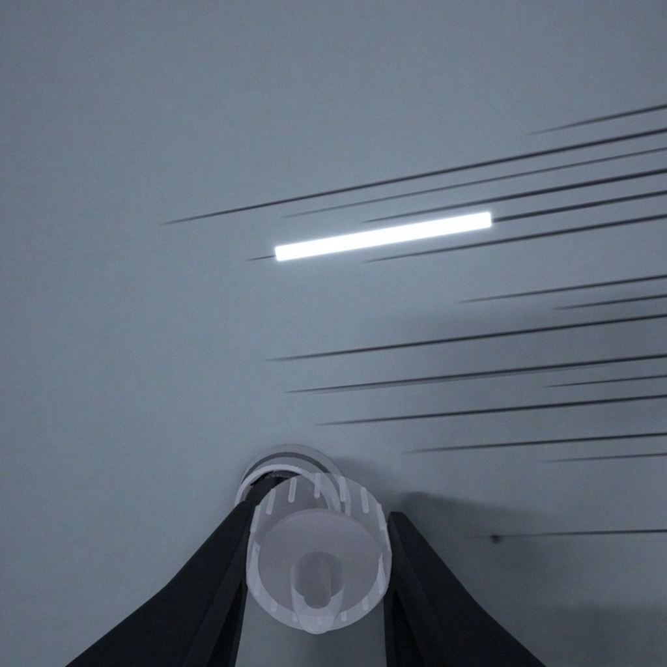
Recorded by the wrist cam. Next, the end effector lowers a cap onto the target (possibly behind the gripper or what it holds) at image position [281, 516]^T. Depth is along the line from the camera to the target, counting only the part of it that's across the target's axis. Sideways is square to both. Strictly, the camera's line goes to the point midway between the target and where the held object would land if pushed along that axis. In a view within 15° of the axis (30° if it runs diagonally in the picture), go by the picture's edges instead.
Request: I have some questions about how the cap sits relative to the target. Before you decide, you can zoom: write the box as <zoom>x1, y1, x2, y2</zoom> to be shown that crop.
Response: <zoom>180, 397, 450, 667</zoom>
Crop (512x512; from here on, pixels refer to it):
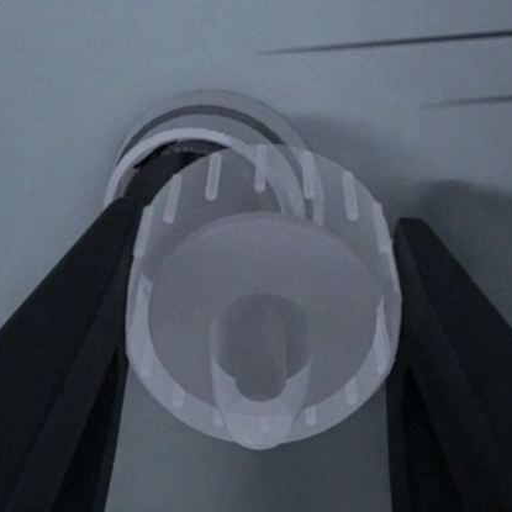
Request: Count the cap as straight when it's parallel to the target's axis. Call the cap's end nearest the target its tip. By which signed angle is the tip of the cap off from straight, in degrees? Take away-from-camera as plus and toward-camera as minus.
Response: -1.6°
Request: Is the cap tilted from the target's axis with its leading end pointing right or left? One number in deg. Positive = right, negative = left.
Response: -14.7
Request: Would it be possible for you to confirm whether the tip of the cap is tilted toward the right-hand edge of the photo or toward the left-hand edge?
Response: It is tilted toward the left-hand edge.
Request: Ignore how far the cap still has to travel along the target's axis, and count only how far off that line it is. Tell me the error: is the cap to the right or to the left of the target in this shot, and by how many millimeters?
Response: To the right, 9.5 millimeters
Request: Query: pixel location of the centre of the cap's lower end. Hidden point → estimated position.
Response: [264, 259]
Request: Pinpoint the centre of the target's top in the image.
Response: [191, 227]
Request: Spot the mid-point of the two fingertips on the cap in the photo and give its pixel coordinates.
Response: [266, 250]
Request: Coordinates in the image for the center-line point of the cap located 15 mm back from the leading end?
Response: [261, 354]
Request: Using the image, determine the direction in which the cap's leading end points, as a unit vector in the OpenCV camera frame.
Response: [-0.01, -0.23, 0.97]
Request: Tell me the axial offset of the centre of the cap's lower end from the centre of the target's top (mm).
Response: 5.5
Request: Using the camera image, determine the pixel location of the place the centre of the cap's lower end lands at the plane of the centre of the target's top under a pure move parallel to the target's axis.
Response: [274, 237]
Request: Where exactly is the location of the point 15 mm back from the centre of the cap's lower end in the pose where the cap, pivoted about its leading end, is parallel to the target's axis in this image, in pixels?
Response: [230, 332]
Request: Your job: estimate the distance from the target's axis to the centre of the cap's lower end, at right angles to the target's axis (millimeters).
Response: 10.6
